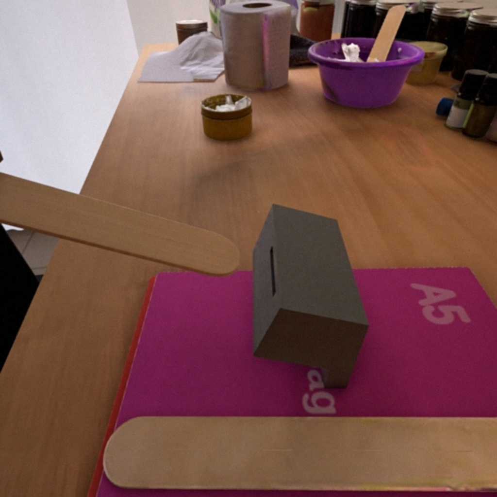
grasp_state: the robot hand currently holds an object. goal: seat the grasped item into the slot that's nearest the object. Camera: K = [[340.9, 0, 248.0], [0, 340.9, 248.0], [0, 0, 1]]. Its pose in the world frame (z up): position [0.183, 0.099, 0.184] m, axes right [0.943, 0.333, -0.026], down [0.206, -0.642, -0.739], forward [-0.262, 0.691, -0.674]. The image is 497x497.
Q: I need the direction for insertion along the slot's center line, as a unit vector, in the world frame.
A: [0.90, 0.31, -0.31]
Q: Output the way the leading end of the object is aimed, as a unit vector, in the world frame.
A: [0.87, 0.30, -0.38]
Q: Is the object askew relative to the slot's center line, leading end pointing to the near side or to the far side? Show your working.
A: Leading end at (240, 260)
50 mm back along its center line: (120, 227)
If it were straight, that would be at (119, 234)
The difference has a component of 1.3 px to the near side
At about 0.47 px/mm, that's 1.3 / 0.47 = 2.8 mm
Its back end leans asin(2.8 / 50) = 3° that way, so its leading end points to the far side
Answer: Far side
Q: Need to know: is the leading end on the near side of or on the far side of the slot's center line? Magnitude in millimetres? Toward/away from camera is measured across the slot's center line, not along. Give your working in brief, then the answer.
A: Leading end at (240, 260), slot at (272, 269)
Gap along the axis ≈ 13.9 mm
Pushed straight in, it lands at (271, 267)
Its miss has a component of 2.0 px to the far side
Scale that way ≈ 0.62 px/mm
Offset = 2.0 / 0.62 = 3.2 mm
Answer: 3.2 mm to the far side
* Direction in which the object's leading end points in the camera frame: [0.93, 0.27, 0.24]
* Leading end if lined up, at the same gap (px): (241, 263)
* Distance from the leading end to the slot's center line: 3.5 mm
